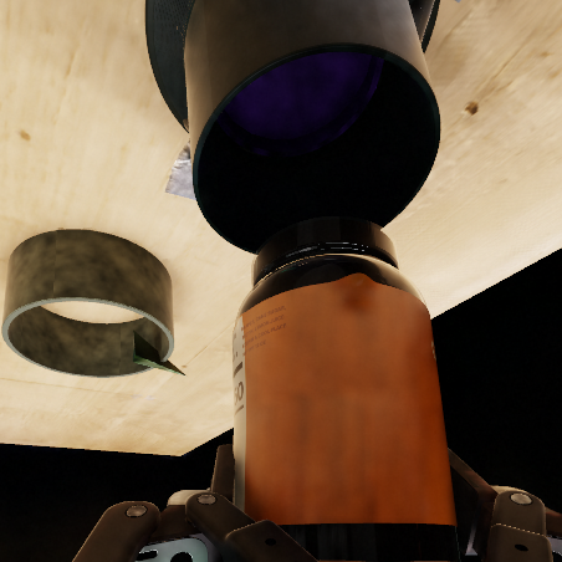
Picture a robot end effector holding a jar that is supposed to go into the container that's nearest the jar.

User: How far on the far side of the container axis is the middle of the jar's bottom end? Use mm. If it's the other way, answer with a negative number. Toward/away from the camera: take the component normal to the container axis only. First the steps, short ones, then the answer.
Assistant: Leading end at (322, 268), container at (312, 179)
Gap along the axis ≈ 12.1 mm
Pushed straight in, it lands at (318, 243)
Its miss has a component of 62.2 px to the far side
Scale that way ≈ 1.99 px/mm
Offset = 62.2 / 1.99 = 31.3 mm
Answer: 31.3
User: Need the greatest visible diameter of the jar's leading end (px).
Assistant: 148
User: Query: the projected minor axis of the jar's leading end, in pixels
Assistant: 89
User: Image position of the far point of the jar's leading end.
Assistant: (329, 305)
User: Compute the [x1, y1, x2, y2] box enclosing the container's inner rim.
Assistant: [198, 52, 434, 256]
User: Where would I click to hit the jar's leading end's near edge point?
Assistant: (314, 217)
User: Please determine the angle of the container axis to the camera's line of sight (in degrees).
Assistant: 45
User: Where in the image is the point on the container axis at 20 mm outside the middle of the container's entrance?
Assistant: (321, 229)
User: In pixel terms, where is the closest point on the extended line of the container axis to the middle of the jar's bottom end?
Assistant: (317, 209)
